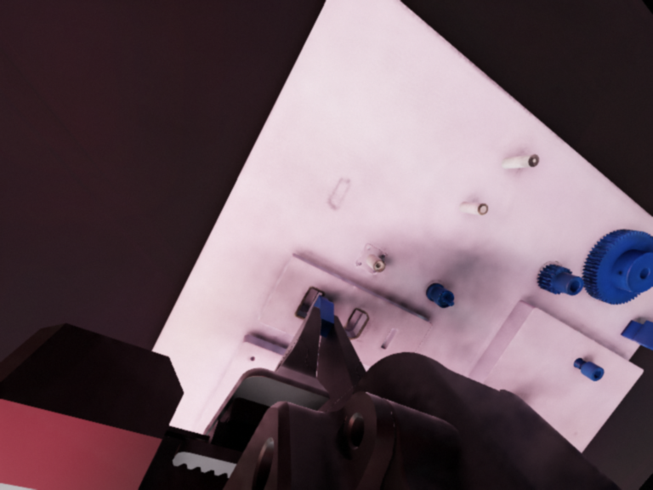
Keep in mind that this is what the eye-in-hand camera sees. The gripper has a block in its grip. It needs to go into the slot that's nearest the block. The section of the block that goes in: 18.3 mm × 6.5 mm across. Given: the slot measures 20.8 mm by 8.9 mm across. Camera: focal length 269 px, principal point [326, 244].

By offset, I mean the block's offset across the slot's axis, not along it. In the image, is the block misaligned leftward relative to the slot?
No

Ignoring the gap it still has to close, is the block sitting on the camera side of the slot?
No

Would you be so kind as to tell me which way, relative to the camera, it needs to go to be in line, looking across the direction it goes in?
Toward the camera
